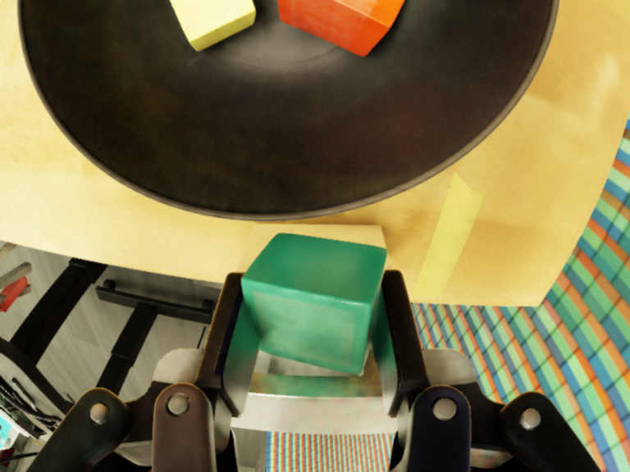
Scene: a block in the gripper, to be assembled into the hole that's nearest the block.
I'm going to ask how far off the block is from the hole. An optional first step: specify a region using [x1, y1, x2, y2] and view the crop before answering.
[170, 212, 430, 472]
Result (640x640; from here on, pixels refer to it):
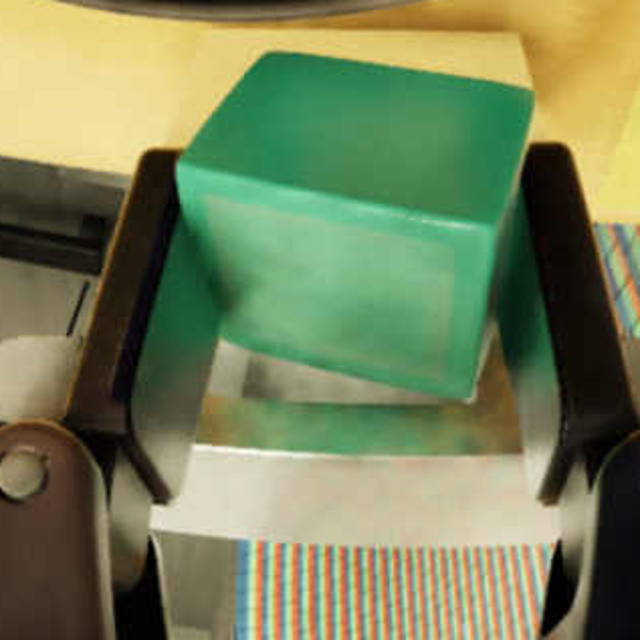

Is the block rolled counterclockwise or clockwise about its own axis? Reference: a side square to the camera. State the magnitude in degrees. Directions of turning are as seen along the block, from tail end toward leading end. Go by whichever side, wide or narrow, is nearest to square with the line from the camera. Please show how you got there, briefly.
Across its leading end, its midline runs from (248, 284) to (496, 339)
Square to the camera, that would run from (240, 309) to (497, 311)
So it's rolled about 15° clockwise
Answer: 15° clockwise

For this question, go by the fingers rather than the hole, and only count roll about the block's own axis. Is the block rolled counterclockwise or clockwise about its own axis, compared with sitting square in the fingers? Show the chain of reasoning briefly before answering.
Across its leading end, its midline runs from (248, 284) to (496, 339)
Square in the fingers, that would run from (240, 309) to (497, 311)
So it's rolled about 15° clockwise
Answer: clockwise

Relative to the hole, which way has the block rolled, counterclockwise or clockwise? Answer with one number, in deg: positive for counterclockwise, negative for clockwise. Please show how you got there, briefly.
Across its leading end, its midline runs from (248, 284) to (496, 339)
Matched to the hole, that would run from (240, 307) to (497, 314)
So it's rolled about 14° clockwise
Answer: -14

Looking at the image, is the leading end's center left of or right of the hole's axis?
right

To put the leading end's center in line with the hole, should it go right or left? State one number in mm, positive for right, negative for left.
-2.4
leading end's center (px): (368, 313)
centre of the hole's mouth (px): (351, 328)
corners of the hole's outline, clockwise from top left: (235, 257), (476, 263), (488, 404), (207, 395)
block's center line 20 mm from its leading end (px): (370, 211)
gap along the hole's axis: 3.4 mm
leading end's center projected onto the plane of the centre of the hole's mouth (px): (368, 327)
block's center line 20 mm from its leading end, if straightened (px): (369, 210)
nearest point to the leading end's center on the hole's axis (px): (351, 313)
